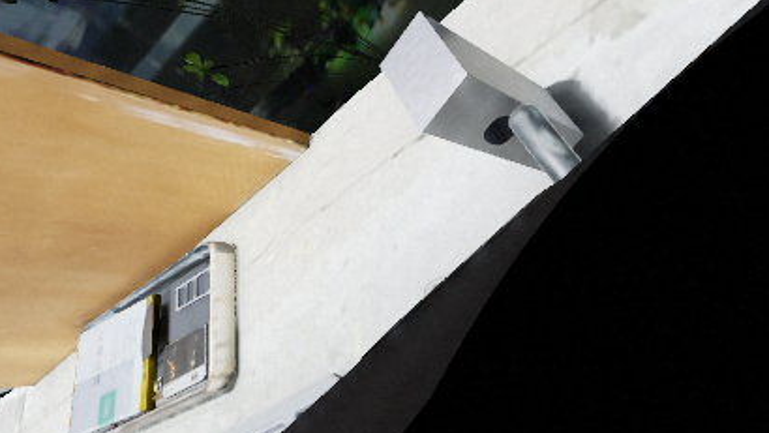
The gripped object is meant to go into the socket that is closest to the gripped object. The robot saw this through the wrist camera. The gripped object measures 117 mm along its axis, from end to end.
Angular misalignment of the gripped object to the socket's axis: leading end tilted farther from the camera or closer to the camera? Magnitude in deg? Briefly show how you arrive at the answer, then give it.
If it were straight, the gripped object would be seen about 49° from end-on
It's seen about 63° from end-on
Its back end leans 63 - 49 = 14° farther from the camera, so its leading end points closer to the camera
=> Closer, 14°
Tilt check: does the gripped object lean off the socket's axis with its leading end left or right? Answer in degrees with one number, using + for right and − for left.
-1
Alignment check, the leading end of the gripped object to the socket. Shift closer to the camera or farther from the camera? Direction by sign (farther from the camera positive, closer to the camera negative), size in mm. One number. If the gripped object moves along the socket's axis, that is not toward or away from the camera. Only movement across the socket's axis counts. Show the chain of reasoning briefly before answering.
Leading end at [519, 111], socket at [501, 130]
Gap along the axis ≈ 5.3 mm
Pushed straight in, it lands at [510, 99]
Its miss has a component of 20.4 px closer to the camera
Scale that way ≈ 2.51 px/mm
Offset = 20.4 / 2.51 = 8.1 mm
=> 8.1
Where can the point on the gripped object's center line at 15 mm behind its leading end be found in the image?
[553, 154]
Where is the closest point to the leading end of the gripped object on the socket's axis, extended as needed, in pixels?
[510, 143]
